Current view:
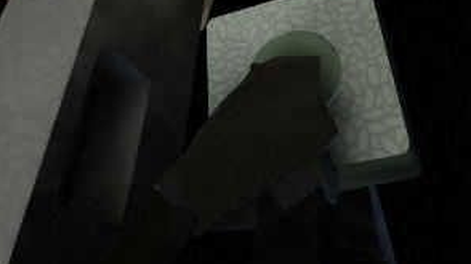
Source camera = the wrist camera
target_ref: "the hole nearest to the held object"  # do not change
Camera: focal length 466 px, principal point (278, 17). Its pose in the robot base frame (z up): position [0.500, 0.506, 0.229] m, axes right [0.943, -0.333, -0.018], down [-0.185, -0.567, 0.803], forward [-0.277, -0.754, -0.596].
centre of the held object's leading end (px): (229, 112)
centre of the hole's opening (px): (111, 130)
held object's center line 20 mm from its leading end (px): (315, 92)
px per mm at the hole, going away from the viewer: 2.7
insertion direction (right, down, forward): [-0.94, 0.18, 0.28]
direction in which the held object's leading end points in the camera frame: [-0.93, 0.27, 0.24]
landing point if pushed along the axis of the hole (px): (110, 129)
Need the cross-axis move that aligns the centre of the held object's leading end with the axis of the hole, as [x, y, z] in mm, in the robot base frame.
[0.0, -0.6, 0.0]
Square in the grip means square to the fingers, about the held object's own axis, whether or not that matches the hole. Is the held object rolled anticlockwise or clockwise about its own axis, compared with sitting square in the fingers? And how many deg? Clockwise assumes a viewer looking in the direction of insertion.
2° anticlockwise
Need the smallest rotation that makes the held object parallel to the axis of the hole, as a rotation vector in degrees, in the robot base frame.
[0, -5, -1]
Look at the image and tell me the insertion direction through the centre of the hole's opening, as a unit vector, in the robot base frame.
[-1.00, 0.00, 0.00]
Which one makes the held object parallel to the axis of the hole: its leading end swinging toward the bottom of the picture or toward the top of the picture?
up
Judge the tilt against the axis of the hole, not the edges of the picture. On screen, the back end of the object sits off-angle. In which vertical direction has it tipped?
Up
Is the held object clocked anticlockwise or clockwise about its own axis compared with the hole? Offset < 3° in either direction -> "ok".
anticlockwise
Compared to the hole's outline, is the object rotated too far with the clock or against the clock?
against
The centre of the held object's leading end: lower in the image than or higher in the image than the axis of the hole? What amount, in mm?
0.3 mm higher
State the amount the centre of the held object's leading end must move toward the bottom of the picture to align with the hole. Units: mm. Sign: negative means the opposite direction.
0.3
